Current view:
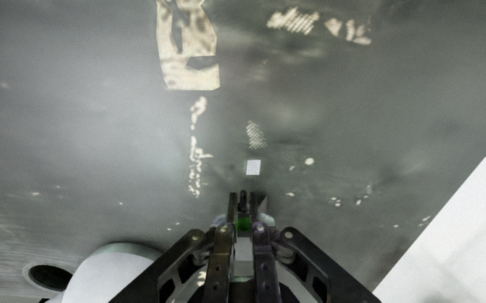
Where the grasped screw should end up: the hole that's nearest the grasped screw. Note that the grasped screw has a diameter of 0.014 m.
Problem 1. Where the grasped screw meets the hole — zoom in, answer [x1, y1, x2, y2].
[200, 170, 300, 270]
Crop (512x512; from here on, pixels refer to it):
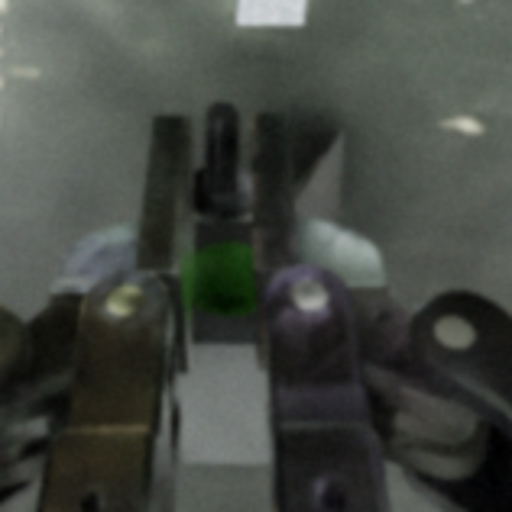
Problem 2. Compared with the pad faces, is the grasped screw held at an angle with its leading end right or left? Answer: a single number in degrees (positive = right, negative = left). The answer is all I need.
-3
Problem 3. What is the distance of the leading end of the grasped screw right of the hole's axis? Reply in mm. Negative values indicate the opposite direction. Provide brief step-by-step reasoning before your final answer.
Leading end at [220, 208], hole at [229, 277]
Gap along the axis ≈ 15.4 mm
Pushed straight in, it lands at [220, 268]
Its miss has a component of 8.6 px left
Scale that way ≈ 5.25 px/mm
Offset = 8.6 / 5.25 = 1.6 mm
Answer: -1.6
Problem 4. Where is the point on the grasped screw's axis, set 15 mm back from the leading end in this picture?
[221, 140]
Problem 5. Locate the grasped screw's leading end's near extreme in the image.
[220, 230]
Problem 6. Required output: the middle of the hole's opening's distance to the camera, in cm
18.8 cm
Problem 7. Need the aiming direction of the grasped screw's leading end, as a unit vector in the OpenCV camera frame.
[-0.02, 0.93, 0.37]
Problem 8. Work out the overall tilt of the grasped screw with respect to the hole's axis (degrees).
4
